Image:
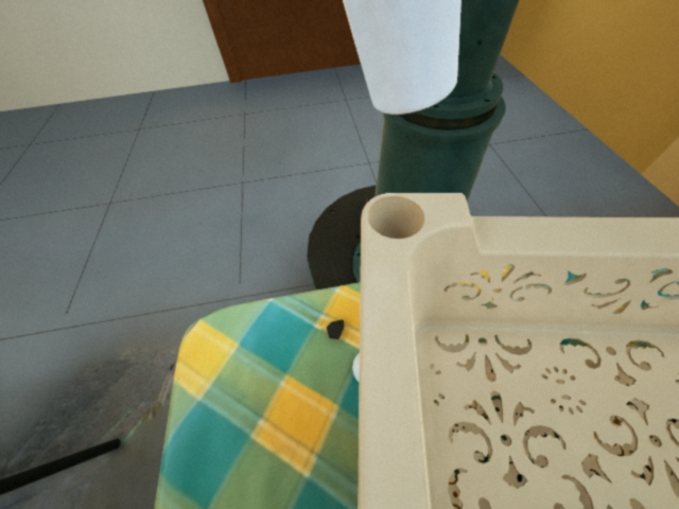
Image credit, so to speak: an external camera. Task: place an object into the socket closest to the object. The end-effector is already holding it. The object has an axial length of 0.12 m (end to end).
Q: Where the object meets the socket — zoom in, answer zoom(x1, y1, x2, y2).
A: zoom(230, 0, 600, 370)
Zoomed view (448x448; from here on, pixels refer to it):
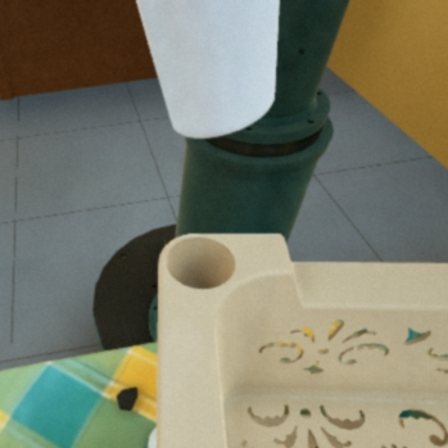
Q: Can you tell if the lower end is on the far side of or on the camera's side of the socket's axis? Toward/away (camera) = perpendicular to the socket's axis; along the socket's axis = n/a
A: camera's side
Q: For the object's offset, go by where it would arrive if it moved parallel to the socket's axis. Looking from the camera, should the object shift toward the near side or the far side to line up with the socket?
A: Far side
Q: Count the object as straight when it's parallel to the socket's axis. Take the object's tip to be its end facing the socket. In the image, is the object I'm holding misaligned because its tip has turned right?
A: Yes
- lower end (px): [221, 110]
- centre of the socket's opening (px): [200, 261]
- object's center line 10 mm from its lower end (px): [211, 33]
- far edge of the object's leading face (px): [224, 87]
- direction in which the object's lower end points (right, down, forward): [0.31, 0.59, 0.75]
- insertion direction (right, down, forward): [0.05, 0.57, 0.82]
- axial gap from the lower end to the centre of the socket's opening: 35.6 mm
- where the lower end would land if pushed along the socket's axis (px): [197, 266]
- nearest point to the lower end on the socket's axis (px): [225, 105]
